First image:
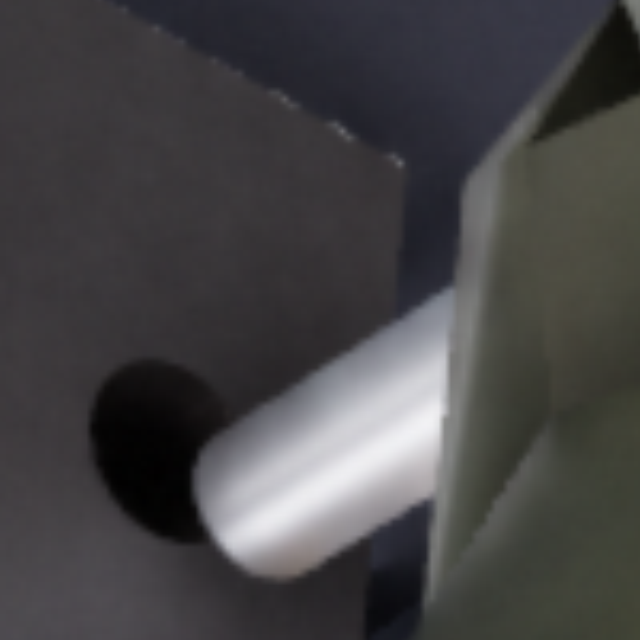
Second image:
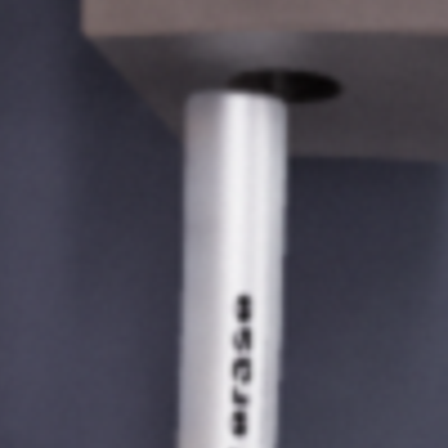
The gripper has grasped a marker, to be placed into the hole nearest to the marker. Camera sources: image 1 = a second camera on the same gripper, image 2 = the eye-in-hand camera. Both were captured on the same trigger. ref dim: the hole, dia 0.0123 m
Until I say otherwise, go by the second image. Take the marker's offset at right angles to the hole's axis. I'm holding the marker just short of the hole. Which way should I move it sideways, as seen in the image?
Right.

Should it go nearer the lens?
No

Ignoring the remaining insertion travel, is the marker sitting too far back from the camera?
No.

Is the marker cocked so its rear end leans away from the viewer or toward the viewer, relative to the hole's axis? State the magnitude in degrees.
7 degrees away

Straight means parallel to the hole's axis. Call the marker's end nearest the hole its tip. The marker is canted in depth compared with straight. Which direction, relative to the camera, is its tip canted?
Toward the camera
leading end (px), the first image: (250, 510)
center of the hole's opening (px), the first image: (172, 451)
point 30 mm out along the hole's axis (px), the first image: (512, 265)
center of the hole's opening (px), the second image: (284, 86)
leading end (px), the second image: (235, 97)
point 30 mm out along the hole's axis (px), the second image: (283, 360)
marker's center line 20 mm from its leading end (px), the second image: (232, 282)
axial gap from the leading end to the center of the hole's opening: 2.2 mm
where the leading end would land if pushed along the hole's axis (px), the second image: (235, 77)
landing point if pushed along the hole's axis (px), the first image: (226, 522)
